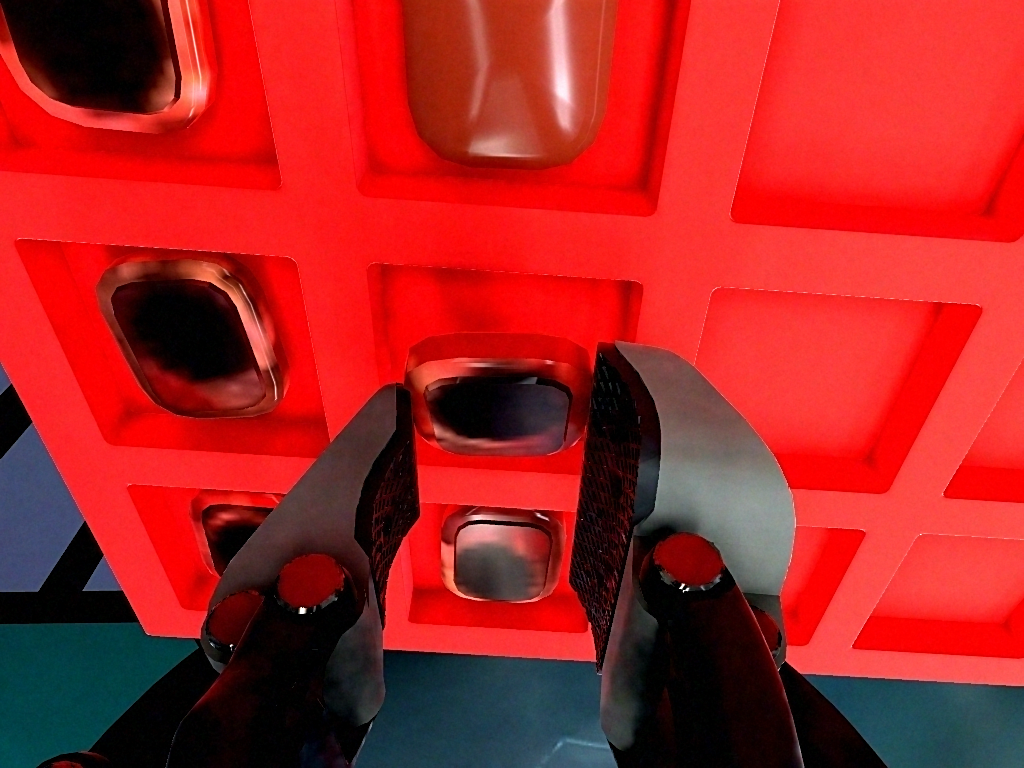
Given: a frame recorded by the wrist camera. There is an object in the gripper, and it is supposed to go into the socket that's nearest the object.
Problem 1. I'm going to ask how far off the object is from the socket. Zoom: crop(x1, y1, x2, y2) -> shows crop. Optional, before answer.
crop(270, 10, 760, 500)
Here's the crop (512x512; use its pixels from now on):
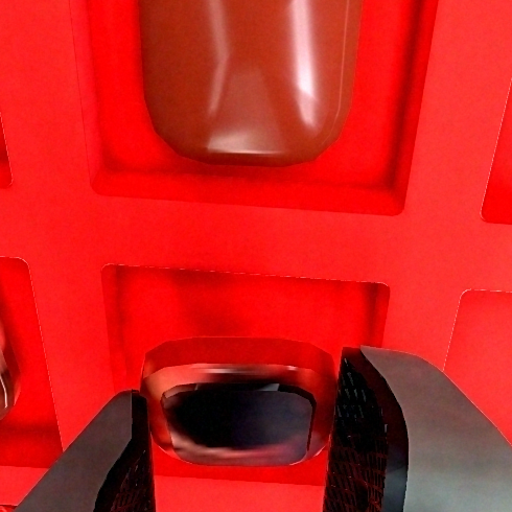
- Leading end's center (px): [240, 384]
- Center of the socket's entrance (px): [243, 389]
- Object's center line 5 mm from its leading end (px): [239, 409]
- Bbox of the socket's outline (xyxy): [99, 264, 396, 488]
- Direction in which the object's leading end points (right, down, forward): [0.01, -0.89, 0.46]
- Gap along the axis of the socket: 10 mm
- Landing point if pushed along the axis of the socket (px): [242, 352]
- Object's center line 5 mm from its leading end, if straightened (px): [239, 401]
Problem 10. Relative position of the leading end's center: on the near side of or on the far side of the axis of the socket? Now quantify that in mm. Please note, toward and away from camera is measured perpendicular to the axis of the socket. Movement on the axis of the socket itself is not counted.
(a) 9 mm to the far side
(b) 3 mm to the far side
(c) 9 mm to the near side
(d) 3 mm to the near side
c
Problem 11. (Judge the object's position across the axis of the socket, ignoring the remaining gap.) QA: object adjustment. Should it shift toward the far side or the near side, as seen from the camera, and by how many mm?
Far side, 9 mm
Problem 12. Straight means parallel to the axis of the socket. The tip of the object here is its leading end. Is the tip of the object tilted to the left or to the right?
The tip is tilted to the left.
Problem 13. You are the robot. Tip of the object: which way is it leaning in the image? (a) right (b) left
b
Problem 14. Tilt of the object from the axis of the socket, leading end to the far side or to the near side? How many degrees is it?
Near side, 24°
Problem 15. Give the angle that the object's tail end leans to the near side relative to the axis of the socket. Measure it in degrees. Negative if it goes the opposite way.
-24
